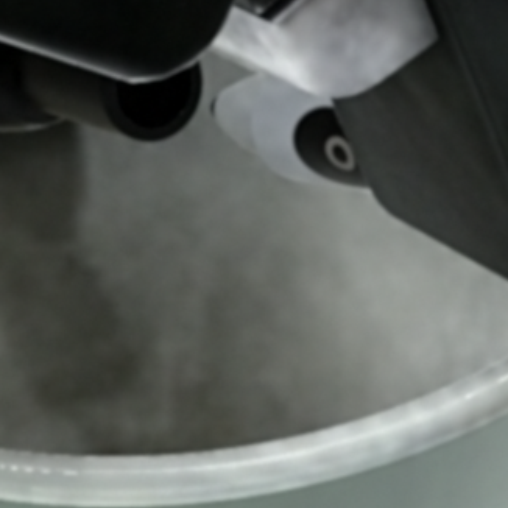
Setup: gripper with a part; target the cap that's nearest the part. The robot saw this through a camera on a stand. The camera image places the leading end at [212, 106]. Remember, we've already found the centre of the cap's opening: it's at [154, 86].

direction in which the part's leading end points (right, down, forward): [-0.47, -0.12, 0.88]
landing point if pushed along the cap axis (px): [130, 82]
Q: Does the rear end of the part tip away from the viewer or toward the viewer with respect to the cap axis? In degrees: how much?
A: 1 degree toward
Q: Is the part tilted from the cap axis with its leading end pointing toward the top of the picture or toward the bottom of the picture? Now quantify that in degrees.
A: 4 degrees down
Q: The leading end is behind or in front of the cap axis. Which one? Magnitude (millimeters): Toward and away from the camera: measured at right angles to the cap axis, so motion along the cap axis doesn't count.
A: 2 mm in front
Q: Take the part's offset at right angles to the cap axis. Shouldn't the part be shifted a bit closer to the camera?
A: No
